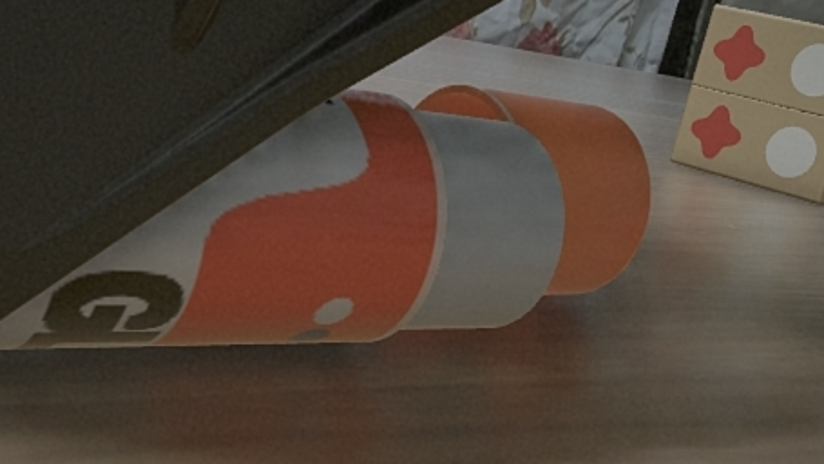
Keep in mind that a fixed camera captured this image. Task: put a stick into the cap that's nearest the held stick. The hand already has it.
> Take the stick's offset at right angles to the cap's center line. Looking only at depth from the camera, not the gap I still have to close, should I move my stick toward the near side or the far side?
Toward the far side.
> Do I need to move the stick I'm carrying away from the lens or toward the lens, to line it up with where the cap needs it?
I need to move it away from the lens.
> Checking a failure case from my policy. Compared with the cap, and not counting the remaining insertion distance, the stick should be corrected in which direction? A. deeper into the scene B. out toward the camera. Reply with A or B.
A
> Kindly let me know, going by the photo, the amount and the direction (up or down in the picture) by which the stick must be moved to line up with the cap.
Up, 4 mm
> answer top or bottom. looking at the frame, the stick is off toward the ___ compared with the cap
bottom
